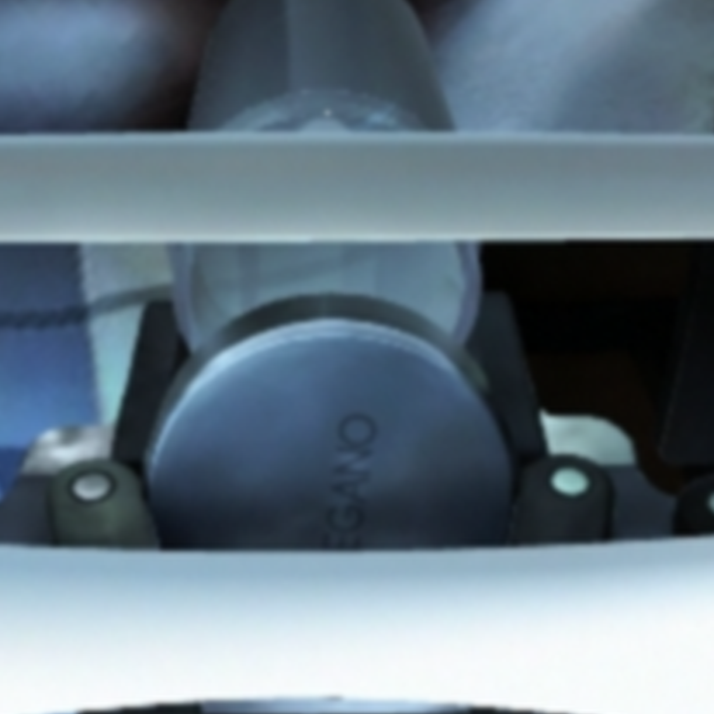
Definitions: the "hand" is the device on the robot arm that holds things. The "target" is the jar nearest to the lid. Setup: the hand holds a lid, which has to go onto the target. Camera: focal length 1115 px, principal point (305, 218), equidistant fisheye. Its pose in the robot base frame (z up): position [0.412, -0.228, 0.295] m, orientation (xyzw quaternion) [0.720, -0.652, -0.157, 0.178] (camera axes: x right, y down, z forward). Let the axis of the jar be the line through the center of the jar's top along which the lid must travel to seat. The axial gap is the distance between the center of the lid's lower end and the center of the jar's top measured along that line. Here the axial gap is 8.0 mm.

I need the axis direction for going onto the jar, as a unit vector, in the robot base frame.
[0.00, 0.00, -1.00]

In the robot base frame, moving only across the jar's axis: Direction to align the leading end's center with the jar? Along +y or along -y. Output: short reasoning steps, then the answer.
Move right ≈ 0.5 mm, along [0.15, -0.99, 0.00]
Move farther from the camera ≈ -19.5 mm, along [-0.99, -0.15, 0.00]
y: 0.5 × -0.99 + -19.5 × -0.15 = 2.4 mm
So: +y

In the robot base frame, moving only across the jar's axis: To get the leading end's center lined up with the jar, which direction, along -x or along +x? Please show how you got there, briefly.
Move right ≈ 0.5 mm, along [0.15, -0.99, 0.00]
Move farther from the camera ≈ -19.5 mm, along [-0.99, -0.15, 0.00]
x: 0.5 × 0.15 + -19.5 × -0.99 = 19.4 mm
So: +x

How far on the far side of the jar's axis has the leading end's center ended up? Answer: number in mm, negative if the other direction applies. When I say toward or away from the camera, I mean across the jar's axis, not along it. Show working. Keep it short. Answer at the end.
Leading end at (329, 458), jar at (326, 295)
Gap along the axis ≈ 8.0 mm
Pushed straight on, it lands at (328, 419)
Its miss has a component of 124.7 px farther from the camera
Scale that way ≈ 6.4 px/mm
Offset = 124.7 / 6.4 = 19.5 mm
So: 19.5

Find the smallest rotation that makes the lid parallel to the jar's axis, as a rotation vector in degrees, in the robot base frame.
[2, -15, 0]

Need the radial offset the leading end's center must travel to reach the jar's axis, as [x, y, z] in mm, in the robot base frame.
[19.3, 2.4, 0.0]

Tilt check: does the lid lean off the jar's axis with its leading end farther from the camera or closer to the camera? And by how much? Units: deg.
Farther, 15°

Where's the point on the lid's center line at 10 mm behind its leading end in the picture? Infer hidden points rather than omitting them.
(331, 492)

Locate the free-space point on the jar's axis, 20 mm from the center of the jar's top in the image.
(331, 391)

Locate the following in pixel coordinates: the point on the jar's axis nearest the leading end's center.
(328, 330)

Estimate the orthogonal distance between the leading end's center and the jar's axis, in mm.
19.5 mm

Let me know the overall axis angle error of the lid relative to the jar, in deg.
15°
